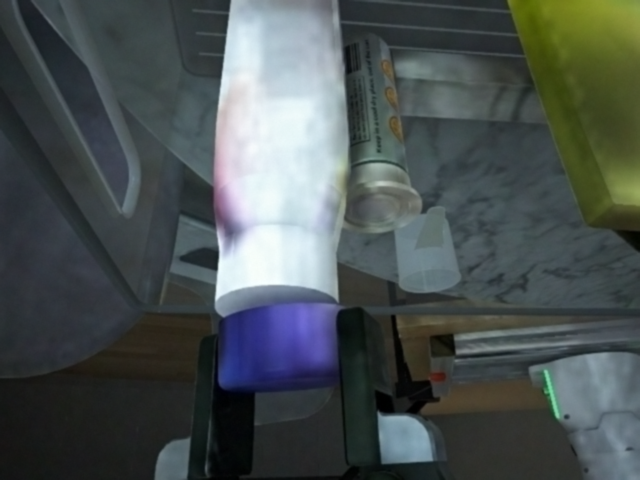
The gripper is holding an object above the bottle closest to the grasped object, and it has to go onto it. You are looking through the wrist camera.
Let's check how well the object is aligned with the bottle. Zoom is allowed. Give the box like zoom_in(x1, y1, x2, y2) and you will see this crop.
zoom_in(140, 180, 440, 480)
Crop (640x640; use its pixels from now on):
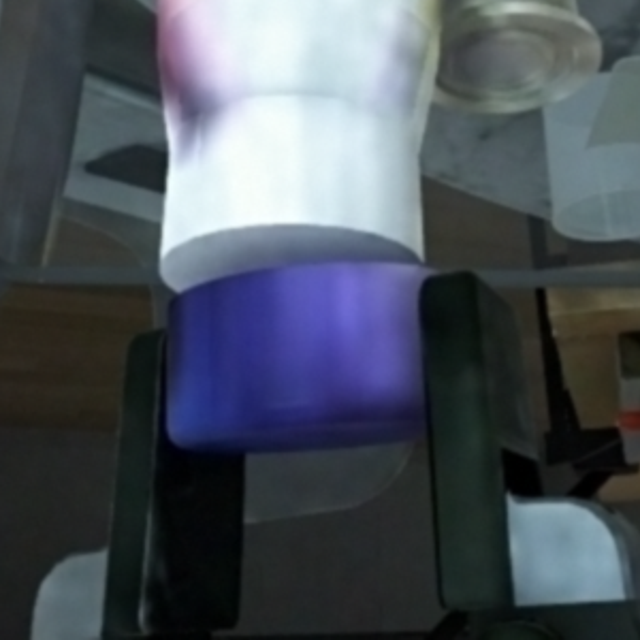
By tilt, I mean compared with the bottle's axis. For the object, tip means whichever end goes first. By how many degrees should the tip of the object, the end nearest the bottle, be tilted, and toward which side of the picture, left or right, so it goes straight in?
3° to the right
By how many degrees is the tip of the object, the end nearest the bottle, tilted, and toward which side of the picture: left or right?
3° to the left
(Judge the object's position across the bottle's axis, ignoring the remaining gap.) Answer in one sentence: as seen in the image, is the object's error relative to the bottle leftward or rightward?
Its error is rightward.
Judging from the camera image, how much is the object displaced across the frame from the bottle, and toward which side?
3.1 mm toward the right
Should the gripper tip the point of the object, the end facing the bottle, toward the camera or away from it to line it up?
Away from it
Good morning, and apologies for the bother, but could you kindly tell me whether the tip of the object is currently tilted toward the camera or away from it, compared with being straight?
Toward
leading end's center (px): (315, 298)
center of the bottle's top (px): (293, 274)
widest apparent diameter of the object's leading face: 293 px
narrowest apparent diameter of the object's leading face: 68 px
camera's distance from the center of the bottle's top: 13.2 cm
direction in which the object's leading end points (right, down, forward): [-0.08, -0.92, 0.39]
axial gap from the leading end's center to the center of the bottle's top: 3.2 mm
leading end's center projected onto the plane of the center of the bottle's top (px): (315, 276)
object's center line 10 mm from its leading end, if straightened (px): (315, 371)
